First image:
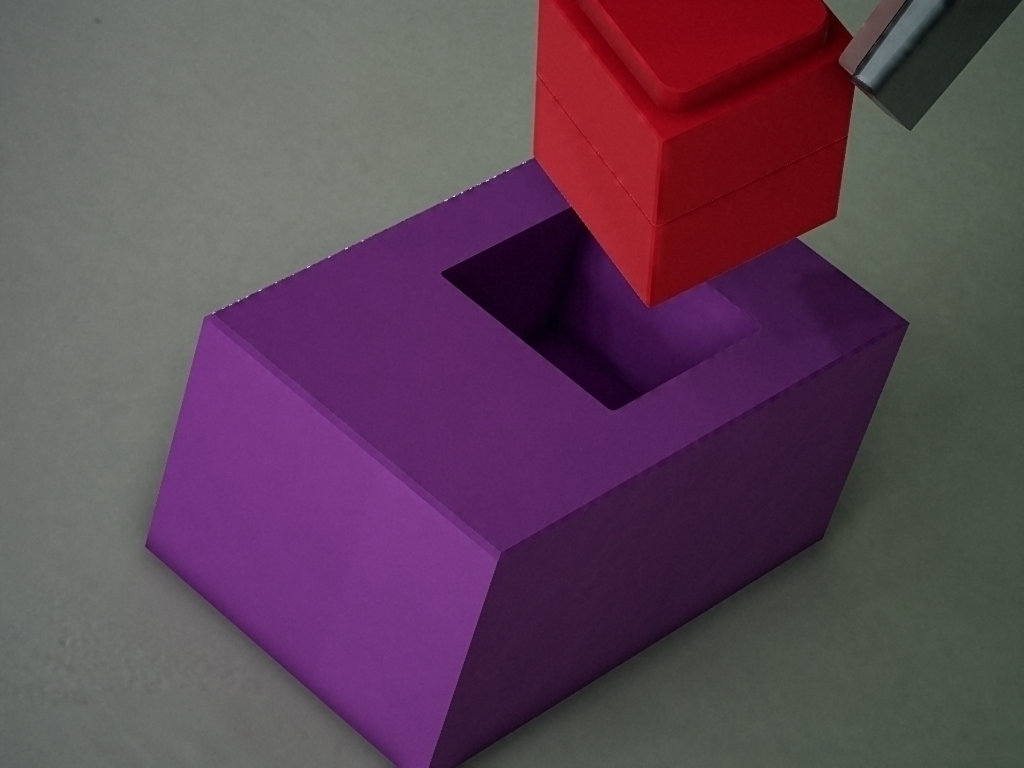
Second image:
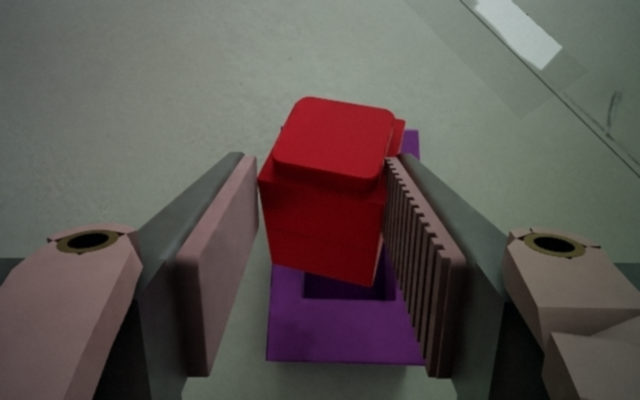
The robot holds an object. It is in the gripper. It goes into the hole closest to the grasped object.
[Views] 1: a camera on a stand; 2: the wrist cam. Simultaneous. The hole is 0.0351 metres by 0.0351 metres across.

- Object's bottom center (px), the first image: (683, 185)
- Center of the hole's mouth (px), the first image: (602, 300)
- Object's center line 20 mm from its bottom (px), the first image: (691, 98)
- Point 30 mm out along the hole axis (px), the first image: (656, 142)
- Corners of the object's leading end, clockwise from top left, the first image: (530, 153), (717, 65), (838, 217), (648, 310)
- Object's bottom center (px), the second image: (333, 234)
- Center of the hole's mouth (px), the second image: (348, 252)
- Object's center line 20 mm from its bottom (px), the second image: (334, 194)
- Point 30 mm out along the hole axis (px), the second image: (354, 230)
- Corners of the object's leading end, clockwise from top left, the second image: (301, 189), (390, 207), (371, 288), (271, 263)
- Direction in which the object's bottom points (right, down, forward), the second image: [0.01, 0.64, 0.77]
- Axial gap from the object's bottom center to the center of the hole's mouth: 26.5 mm
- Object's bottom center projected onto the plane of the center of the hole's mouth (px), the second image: (331, 253)
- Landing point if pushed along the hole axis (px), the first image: (635, 324)
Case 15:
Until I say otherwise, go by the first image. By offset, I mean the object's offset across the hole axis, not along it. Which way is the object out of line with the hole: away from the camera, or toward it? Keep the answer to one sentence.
It is out of line toward the camera.
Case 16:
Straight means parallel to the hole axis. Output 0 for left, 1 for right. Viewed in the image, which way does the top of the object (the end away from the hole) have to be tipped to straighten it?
1
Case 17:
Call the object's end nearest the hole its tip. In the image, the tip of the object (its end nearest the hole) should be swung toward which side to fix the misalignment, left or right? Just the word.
left
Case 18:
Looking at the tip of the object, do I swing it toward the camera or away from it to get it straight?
Toward
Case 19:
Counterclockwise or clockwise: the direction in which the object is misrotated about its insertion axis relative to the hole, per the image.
clockwise
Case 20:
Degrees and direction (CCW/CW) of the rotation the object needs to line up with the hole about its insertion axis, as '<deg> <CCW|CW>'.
14 CCW
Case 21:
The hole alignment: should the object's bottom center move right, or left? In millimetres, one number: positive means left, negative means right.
5.7
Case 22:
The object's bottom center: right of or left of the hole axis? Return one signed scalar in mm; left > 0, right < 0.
-5.7
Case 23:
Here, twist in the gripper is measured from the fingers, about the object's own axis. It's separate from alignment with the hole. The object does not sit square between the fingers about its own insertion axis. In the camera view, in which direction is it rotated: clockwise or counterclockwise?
Clockwise
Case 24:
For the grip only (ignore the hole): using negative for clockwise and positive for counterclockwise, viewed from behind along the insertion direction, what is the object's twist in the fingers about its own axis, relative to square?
-16°
